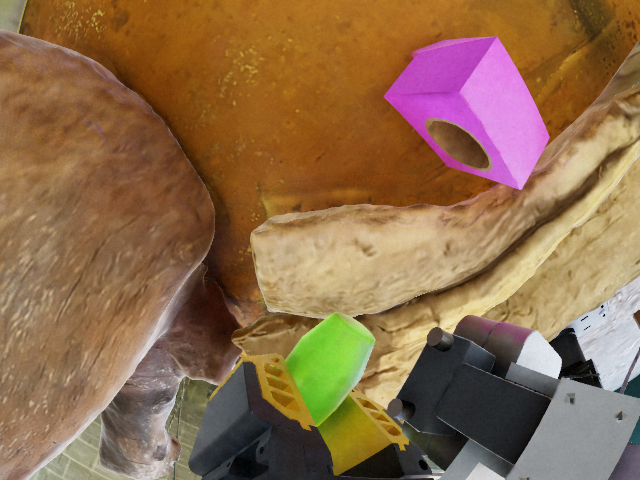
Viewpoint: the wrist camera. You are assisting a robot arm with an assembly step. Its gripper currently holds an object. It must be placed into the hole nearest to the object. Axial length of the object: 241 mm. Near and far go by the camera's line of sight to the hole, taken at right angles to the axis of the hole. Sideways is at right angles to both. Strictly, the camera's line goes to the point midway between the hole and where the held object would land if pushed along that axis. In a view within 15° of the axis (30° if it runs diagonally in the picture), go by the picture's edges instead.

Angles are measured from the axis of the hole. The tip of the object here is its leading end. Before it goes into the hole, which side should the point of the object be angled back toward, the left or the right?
It should be angled back toward the right.
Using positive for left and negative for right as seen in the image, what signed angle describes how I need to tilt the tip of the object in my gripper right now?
-5°
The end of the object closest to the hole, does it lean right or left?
It leans left.
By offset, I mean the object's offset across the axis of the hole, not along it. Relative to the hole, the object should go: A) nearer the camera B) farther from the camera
B
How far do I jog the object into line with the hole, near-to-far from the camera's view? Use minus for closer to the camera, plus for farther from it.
+17.4 mm
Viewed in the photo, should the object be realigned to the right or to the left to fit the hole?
Left
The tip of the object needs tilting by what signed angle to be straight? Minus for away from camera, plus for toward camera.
+6°
